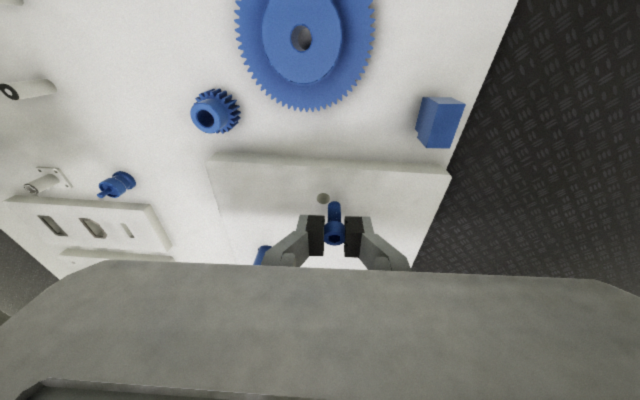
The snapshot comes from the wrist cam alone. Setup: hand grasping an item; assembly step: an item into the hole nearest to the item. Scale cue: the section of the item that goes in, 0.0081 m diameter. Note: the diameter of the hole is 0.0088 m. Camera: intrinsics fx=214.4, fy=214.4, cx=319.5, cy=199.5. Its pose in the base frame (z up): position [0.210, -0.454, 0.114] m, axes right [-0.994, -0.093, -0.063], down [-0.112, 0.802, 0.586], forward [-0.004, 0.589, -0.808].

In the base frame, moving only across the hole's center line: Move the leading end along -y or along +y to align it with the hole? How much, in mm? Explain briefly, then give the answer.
Move right ≈ -7.4 mm, along [-1.00, -0.08, 0.00]
Move farther from the camera ≈ -1.4 mm, along [-0.08, 1.00, 0.00]
y: -7.4 × -0.08 + -1.4 × 1.0 = -0.8 mm
Final answer: -y, 0.8 mm

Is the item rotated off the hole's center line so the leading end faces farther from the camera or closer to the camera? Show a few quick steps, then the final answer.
If it were straight, the item would be seen about 37° from end-on
It's seen about 42° from end-on
Its rear end leans 42 - 37 = 5° farther from the camera, so its leading end points closer to the camera
Final answer: Closer

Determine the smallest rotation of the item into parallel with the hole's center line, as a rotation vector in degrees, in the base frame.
[5, 1, 0]

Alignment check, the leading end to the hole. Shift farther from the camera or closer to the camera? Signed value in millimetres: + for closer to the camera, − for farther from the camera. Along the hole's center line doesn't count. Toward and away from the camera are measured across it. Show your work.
Leading end at (334, 205), hole at (323, 198)
Gap along the axis ≈ 4.8 mm
Pushed straight in, it lands at (334, 201)
Its miss has a component of 1.7 px farther from the camera
Scale that way ≈ 1.21 px/mm
Offset = 1.7 / 1.21 = 1.4 mm
Final answer: 1.4

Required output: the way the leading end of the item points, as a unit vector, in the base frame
[0.02, -0.08, -1.00]

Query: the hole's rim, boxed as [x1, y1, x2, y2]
[316, 193, 330, 204]

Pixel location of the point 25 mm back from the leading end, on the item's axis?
(334, 235)

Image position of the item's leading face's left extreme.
(327, 205)

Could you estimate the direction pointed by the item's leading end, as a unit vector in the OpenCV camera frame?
[0.05, -0.65, 0.76]
